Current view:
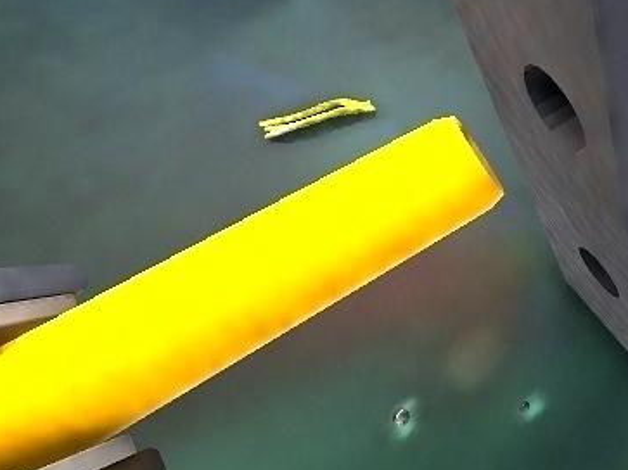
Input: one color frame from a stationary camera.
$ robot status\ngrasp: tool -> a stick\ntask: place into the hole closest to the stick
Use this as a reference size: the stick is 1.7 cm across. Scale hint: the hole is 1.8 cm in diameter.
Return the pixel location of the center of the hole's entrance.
x=554, y=111
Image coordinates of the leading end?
x=479, y=155
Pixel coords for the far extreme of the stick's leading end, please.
x=482, y=154
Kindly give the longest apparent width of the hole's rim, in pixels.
104 px
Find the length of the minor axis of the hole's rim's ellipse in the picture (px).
33 px
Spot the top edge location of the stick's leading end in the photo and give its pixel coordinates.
x=452, y=113
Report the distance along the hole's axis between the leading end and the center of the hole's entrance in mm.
14.4 mm
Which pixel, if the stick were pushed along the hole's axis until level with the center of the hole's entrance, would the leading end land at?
x=550, y=113
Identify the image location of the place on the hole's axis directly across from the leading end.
x=481, y=154
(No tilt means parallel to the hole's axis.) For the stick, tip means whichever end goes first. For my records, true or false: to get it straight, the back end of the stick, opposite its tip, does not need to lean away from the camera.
True
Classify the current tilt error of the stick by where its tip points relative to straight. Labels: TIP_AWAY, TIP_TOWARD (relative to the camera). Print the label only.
TIP_TOWARD
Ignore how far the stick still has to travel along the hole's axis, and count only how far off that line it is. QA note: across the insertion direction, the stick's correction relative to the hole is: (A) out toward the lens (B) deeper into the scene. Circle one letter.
A
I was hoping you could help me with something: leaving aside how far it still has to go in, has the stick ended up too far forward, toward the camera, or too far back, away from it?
back
